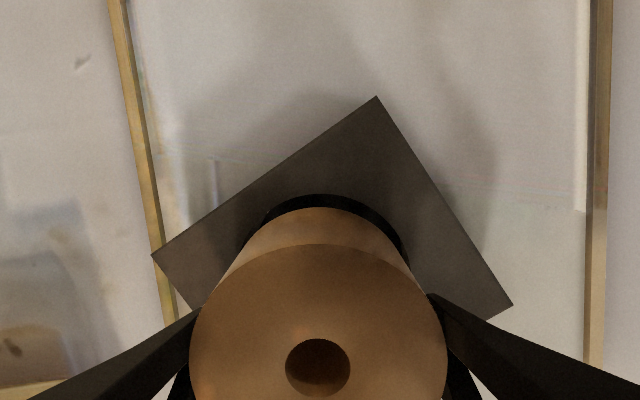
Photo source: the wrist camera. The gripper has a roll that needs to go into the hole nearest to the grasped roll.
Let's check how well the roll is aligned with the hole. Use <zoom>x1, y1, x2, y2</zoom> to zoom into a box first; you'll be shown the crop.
<zoom>150, 80, 470, 400</zoom>
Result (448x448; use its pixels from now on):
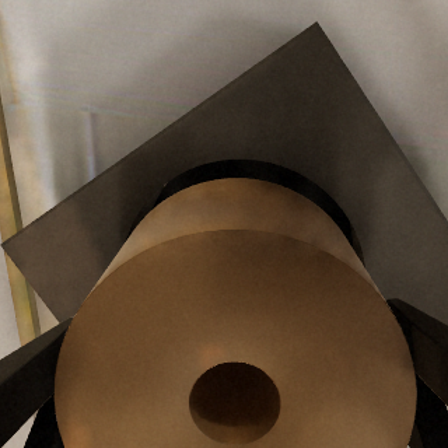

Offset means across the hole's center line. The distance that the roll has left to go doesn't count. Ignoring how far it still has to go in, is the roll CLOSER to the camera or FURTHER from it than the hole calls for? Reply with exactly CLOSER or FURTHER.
FURTHER

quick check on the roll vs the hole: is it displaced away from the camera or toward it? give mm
away from the camera, 3.8 mm

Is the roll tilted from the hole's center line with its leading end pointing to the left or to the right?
left

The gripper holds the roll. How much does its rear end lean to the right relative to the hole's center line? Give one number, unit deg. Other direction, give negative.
4
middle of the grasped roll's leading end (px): [237, 298]
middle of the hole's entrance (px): [241, 280]
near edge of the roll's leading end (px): [261, 179]
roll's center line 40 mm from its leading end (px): [235, 381]
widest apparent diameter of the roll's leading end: 247 px
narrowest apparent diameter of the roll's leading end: 231 px
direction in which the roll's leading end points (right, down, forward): [0.01, -0.17, 0.98]
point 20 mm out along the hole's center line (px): [234, 311]
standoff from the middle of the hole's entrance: 4.2 mm
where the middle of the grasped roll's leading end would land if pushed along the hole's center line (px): [238, 292]
